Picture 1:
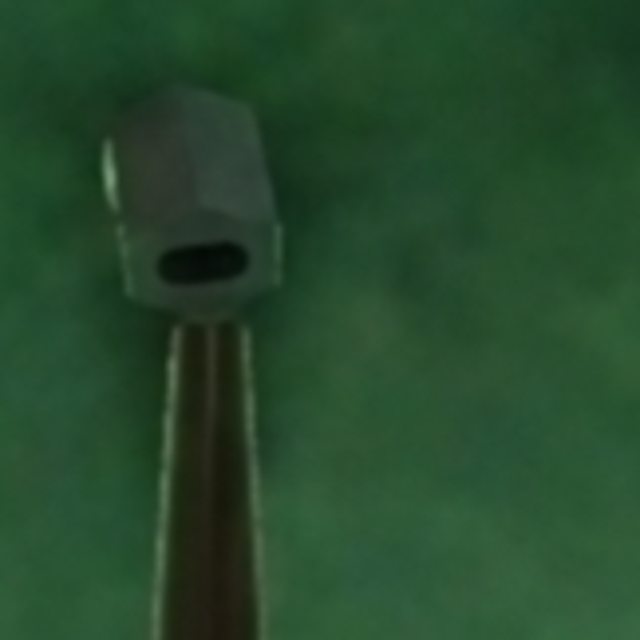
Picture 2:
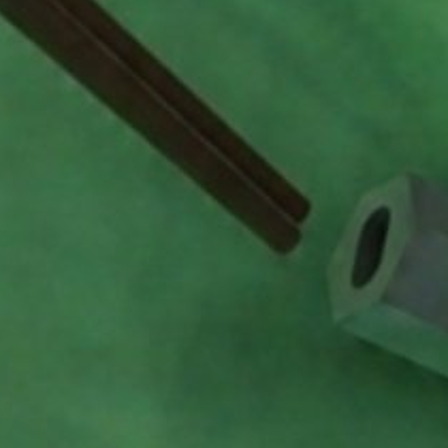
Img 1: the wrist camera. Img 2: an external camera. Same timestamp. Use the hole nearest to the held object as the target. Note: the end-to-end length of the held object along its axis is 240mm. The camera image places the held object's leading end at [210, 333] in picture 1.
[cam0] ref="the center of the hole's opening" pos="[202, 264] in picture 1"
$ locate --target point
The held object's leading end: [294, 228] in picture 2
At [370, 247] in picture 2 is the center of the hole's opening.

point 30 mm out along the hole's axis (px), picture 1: [236, 460]
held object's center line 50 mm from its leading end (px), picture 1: [208, 599]
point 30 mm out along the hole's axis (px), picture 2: [141, 140]
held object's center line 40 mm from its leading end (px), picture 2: [66, 23]
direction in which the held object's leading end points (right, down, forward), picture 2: [0.60, 0.53, 0.60]
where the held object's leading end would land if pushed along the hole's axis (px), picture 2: [352, 255]
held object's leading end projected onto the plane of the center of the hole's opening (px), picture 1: [202, 286]
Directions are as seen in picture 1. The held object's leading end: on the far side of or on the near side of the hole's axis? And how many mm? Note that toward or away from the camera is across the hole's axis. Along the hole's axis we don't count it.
far side, 3.7 mm
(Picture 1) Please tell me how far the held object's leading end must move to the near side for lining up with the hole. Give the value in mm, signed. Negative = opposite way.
3.7
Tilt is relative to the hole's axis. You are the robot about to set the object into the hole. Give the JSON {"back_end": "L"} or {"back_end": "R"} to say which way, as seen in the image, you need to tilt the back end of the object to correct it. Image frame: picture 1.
{"back_end": "R"}
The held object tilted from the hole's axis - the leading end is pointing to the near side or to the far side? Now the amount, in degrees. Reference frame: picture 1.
far side, 19°
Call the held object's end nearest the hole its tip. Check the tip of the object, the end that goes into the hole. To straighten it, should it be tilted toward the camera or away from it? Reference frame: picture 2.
Toward the camera
